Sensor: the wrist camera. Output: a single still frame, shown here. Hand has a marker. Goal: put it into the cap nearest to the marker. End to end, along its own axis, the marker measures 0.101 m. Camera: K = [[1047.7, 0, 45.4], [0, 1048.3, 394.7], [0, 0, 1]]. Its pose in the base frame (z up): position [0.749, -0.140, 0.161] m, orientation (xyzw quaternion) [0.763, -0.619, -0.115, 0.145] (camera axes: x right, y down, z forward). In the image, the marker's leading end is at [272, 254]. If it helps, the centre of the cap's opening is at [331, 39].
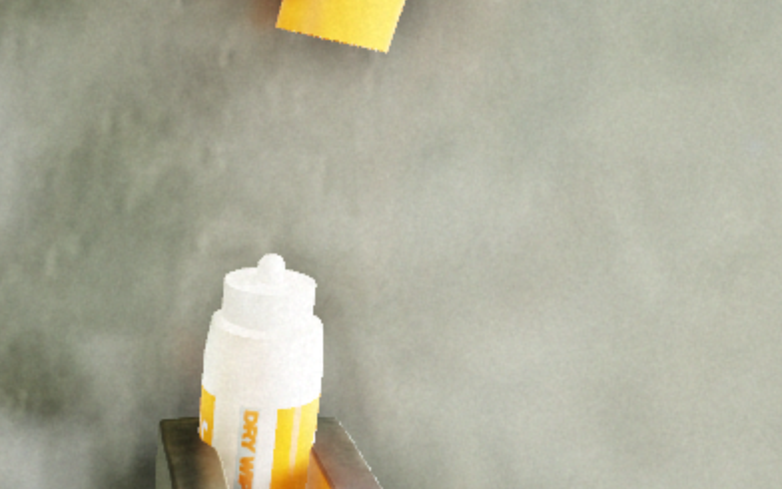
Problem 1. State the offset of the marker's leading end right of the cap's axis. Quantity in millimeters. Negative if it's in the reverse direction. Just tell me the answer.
+0.6
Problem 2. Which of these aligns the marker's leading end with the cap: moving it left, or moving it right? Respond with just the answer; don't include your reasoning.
left
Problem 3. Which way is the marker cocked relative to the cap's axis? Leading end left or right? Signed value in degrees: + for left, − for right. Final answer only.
+11
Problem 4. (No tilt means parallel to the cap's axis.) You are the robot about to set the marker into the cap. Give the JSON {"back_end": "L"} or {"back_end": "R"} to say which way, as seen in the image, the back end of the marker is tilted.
{"back_end": "R"}
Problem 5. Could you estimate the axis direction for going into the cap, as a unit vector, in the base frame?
[1.00, 0.00, 0.00]
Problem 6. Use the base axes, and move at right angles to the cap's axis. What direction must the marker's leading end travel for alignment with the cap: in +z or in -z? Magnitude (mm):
7.3 mm -z
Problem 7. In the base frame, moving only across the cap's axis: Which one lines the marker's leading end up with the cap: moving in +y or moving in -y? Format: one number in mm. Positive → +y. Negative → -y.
-1.3
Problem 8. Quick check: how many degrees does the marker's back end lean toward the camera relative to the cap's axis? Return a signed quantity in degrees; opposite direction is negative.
-6
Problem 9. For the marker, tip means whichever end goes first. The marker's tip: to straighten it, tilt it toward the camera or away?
Away, by 6°.
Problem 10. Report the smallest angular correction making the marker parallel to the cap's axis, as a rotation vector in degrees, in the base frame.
[0, 3, -12]
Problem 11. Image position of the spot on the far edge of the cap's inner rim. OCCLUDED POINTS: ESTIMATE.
[331, 40]
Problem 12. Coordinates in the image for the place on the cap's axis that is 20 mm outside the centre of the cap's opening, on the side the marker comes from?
[288, 183]
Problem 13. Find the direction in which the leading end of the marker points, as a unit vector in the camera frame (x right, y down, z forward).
[0.00, -0.91, -0.41]
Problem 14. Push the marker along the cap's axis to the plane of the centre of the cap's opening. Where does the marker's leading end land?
[335, 40]
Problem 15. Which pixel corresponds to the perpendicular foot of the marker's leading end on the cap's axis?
[270, 244]
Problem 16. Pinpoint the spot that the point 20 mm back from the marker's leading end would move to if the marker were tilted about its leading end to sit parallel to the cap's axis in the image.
[233, 384]
